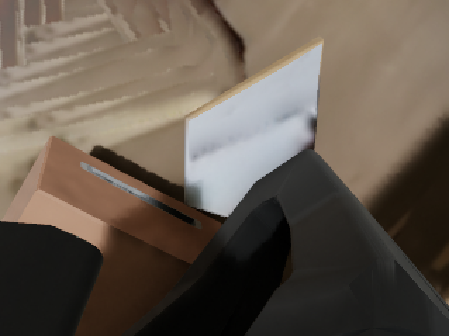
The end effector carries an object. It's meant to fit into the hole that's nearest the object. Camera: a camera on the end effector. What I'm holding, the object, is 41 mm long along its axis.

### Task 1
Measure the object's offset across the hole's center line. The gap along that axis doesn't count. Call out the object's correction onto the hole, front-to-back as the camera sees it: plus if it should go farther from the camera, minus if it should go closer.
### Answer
+5 mm
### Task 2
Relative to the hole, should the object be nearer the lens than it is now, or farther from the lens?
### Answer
Farther
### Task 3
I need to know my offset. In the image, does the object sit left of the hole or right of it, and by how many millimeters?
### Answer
Right of it, 11 mm
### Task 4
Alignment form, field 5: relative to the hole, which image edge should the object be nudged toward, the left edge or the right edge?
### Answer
Left edge
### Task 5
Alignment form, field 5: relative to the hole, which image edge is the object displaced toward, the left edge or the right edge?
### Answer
Right edge
